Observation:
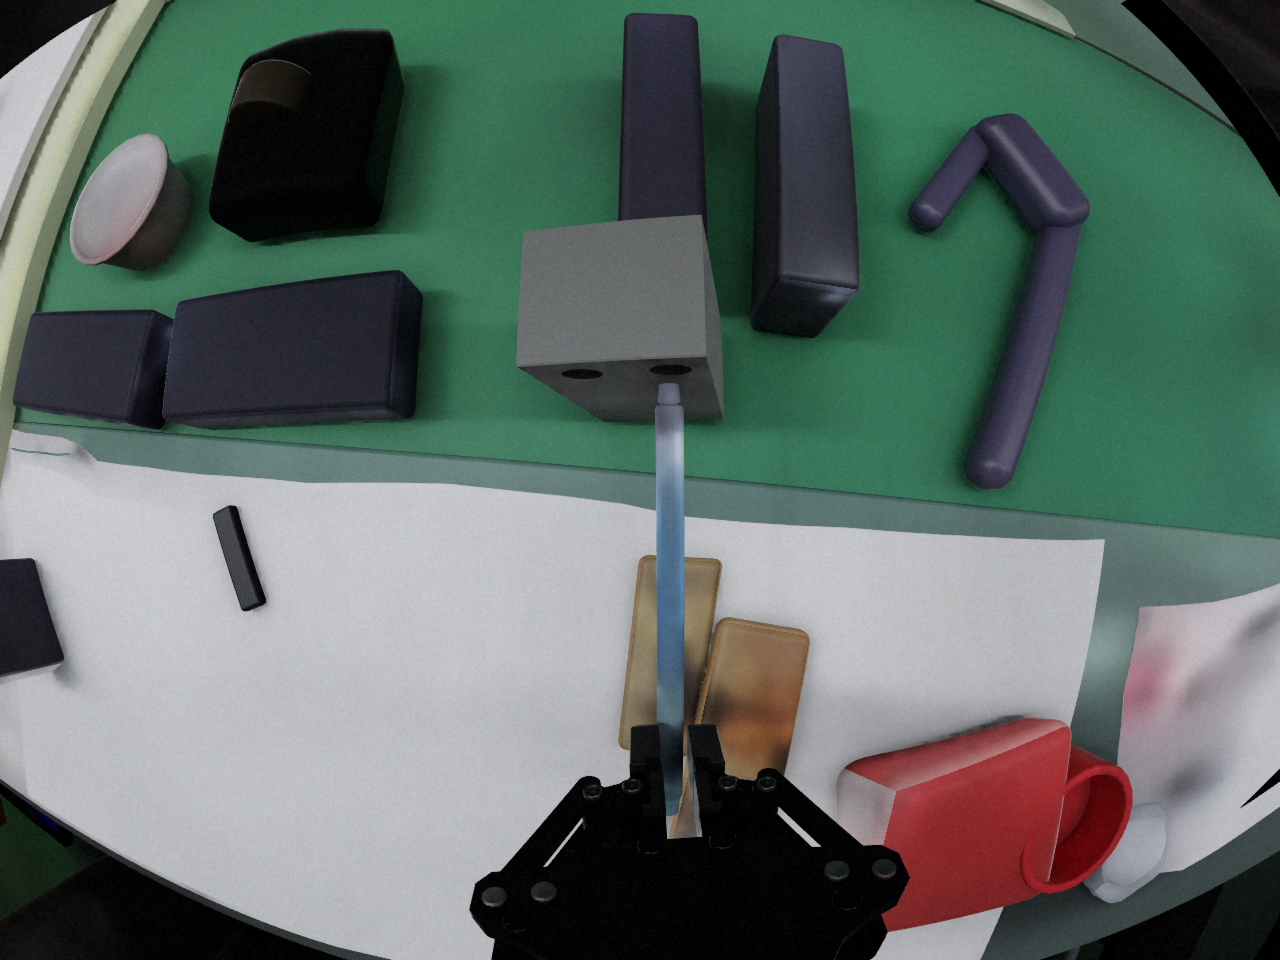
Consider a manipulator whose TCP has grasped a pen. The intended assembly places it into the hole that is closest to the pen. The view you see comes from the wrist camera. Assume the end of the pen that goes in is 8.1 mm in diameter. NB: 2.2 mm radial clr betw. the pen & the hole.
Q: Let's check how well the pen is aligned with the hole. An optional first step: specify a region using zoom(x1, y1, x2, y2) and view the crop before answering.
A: zoom(600, 330, 770, 500)
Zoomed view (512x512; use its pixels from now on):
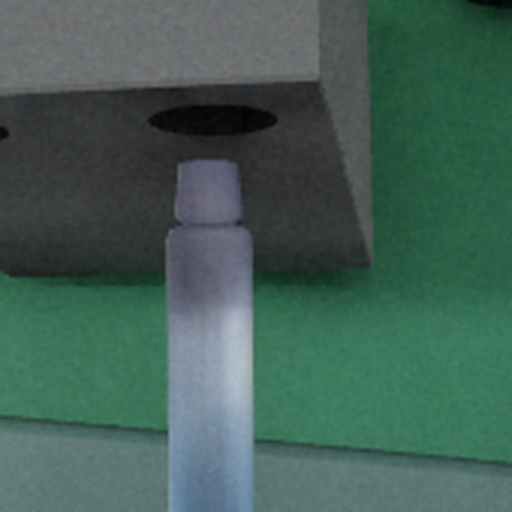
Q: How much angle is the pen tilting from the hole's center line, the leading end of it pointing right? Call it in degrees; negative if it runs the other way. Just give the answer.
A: 0
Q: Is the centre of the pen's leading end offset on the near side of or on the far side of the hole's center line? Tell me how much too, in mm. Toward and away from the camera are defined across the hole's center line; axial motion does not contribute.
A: 0.0 mm
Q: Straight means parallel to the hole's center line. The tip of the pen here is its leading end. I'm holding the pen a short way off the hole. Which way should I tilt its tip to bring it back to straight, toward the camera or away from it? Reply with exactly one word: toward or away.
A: away
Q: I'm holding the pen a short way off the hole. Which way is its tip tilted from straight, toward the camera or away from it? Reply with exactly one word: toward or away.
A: toward
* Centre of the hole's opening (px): [212, 120]
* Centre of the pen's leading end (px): [208, 164]
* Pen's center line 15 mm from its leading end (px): [210, 321]
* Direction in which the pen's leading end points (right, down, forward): [-0.01, -1.00, 0.00]
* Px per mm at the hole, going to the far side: 2.5
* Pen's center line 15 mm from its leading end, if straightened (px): [209, 320]
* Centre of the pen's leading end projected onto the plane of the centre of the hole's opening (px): [208, 120]
